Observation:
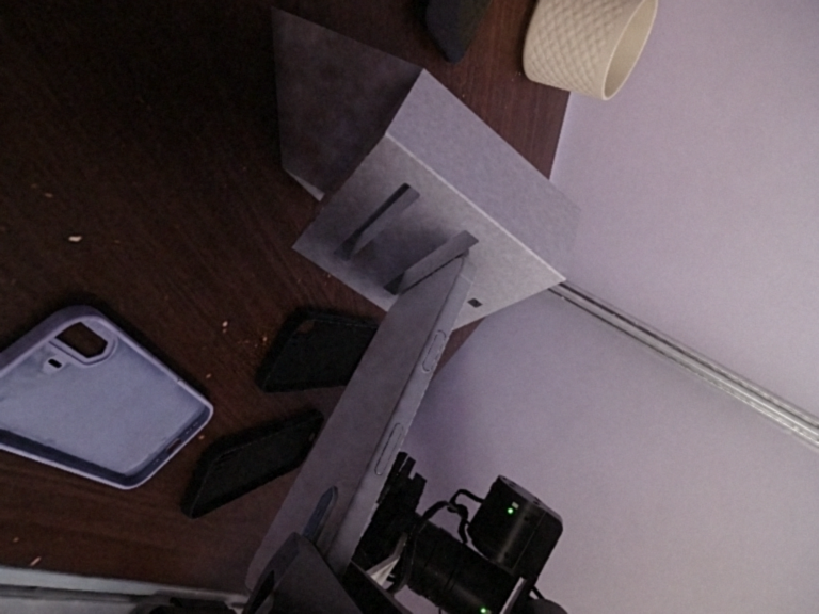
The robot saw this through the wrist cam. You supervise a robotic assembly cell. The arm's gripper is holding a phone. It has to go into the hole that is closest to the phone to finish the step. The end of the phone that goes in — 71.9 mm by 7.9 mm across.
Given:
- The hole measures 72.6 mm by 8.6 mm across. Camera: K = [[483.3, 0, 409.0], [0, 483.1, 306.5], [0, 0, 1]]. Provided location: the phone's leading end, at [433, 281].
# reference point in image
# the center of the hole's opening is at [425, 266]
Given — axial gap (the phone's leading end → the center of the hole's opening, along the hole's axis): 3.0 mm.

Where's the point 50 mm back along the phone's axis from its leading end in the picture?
[391, 365]
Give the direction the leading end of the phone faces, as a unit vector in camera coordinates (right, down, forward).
[0.39, -0.76, 0.52]
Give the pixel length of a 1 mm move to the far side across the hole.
1.2
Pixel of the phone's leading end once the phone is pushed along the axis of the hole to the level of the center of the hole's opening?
[435, 276]
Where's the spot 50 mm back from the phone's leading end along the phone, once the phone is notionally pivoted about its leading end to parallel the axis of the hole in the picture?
[398, 368]
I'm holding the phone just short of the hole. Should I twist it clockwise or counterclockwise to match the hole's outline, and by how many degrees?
Clockwise, 2 degrees.
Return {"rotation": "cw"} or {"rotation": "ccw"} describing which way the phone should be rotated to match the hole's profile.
{"rotation": "cw"}
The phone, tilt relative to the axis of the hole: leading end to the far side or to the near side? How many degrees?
0°
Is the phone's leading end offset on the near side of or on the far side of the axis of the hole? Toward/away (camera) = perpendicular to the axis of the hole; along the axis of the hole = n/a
far side
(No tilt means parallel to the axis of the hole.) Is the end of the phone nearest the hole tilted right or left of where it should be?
right
